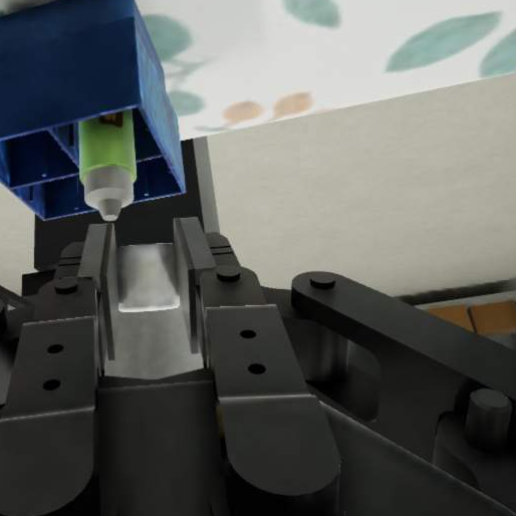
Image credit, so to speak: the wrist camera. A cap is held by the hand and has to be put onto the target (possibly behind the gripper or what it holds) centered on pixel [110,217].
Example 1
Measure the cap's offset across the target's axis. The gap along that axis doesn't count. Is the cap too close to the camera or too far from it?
Too close

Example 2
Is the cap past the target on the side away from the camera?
No

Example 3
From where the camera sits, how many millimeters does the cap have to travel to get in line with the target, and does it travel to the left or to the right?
10 mm, to the left

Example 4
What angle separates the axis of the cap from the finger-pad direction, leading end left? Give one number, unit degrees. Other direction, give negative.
0

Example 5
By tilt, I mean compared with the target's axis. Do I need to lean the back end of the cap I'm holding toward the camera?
Yes.

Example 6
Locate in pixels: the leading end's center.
(144, 246)

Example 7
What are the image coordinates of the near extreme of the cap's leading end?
(145, 243)

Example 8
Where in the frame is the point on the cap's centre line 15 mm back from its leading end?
(148, 297)

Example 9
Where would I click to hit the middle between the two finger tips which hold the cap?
(146, 262)

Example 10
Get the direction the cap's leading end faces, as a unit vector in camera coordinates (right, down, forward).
[-0.07, -0.99, 0.12]

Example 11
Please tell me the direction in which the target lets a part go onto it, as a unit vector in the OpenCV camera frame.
[-0.08, -0.90, 0.43]

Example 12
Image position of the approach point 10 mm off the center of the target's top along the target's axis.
(111, 248)

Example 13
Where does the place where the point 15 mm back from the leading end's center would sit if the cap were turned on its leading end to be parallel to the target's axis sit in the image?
(148, 295)

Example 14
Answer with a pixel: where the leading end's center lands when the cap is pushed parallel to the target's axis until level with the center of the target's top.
(142, 212)
